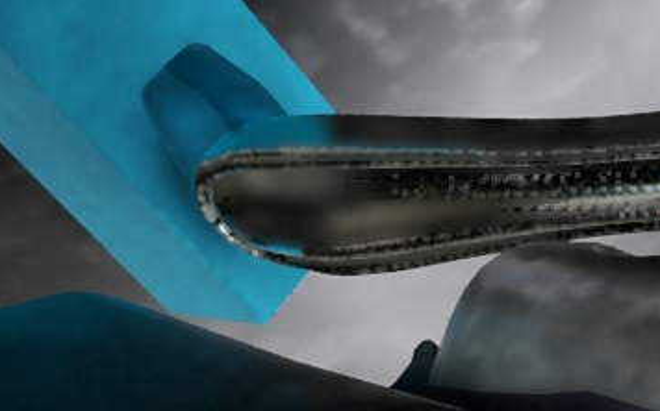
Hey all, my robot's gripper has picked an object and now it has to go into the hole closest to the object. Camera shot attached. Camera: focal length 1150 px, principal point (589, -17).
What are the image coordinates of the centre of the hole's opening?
(235, 140)
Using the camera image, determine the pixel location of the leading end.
(225, 204)
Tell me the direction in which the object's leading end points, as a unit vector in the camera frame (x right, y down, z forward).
[-0.74, 0.17, 0.65]
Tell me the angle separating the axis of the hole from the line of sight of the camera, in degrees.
27°
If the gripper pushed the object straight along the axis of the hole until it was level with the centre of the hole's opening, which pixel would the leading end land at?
(215, 204)
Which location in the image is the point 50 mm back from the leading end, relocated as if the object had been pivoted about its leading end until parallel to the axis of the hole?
(474, 195)
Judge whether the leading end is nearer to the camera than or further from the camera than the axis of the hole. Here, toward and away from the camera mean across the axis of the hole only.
nearer
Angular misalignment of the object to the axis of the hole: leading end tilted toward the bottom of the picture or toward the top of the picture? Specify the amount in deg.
down, 1°
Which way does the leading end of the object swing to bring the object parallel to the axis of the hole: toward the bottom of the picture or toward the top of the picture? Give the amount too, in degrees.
up, 1°
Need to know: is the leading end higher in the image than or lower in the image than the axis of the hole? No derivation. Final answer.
lower
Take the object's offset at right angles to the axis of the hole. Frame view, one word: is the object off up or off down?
down
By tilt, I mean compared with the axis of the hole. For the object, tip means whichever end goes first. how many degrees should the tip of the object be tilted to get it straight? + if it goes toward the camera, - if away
-5°
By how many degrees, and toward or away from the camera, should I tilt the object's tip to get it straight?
5 degrees, away from the camera.
